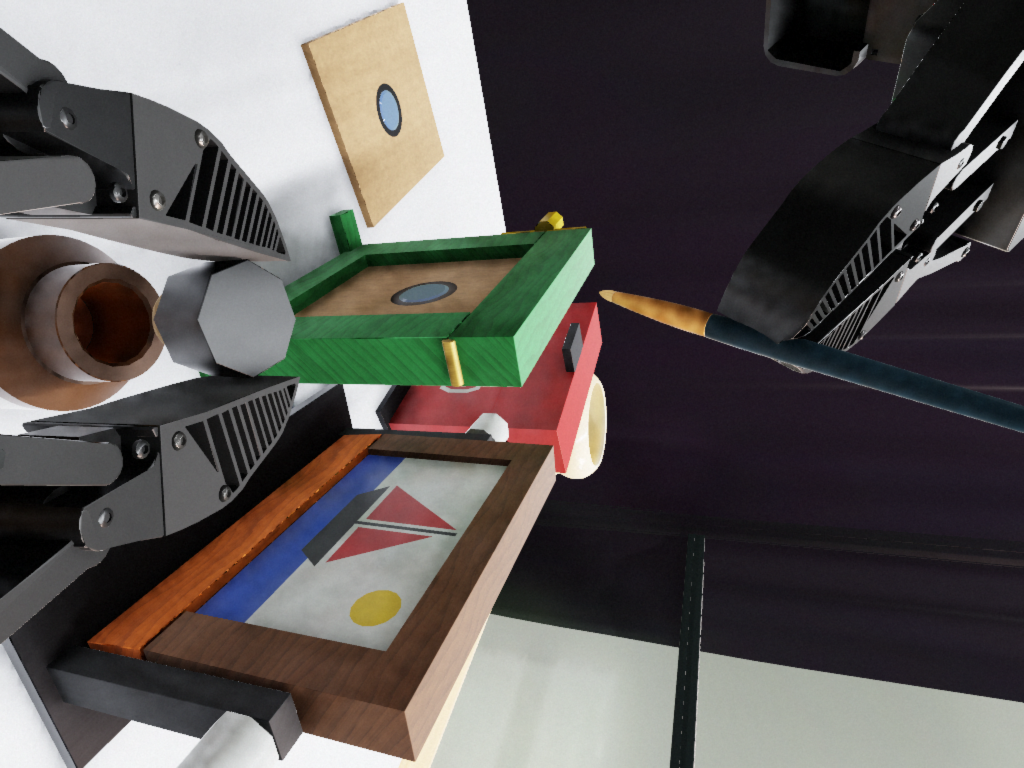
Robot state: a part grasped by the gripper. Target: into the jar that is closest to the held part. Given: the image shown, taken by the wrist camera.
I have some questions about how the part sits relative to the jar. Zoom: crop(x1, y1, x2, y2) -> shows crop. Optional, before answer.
crop(0, 190, 290, 480)
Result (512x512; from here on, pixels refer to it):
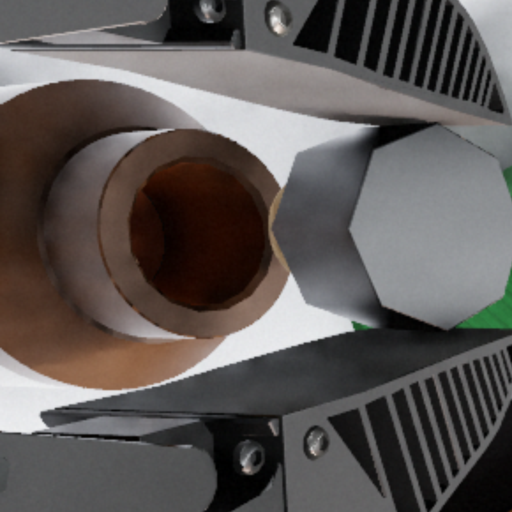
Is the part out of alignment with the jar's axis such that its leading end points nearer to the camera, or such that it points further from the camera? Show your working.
Leading end at (323,229)
20 mm back along its center line: (404,228)
If it were straight, that would be at (418,226)
The difference has a component of 13.1 px nearer to the camera
At about 4.75 px/mm, that's 13.1 / 4.75 = 2.8 mm
Its back end leans asin(2.8 / 20) = 8° that way, so its leading end points further from the camera
So: Further
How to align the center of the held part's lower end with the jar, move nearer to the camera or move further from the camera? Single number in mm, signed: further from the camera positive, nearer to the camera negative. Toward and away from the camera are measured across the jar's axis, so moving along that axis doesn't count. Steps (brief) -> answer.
Leading end at (323,229), jar at (205,234)
Gap along the axis ≈ 14.2 mm
Pushed straight in, it lands at (260,231)
Its miss has a component of 55.0 px further from the camera
Scale that way ≈ 5.45 px/mm
Offset = 55.0 / 5.45 = 10.1 mm
So: -10.1
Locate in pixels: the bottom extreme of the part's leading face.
(328,289)
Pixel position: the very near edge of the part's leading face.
(264,230)
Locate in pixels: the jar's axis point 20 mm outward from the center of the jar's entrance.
(298,231)
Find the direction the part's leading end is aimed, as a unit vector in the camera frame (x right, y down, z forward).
[-0.89, -0.04, 0.46]
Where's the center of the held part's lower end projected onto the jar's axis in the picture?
(270,232)
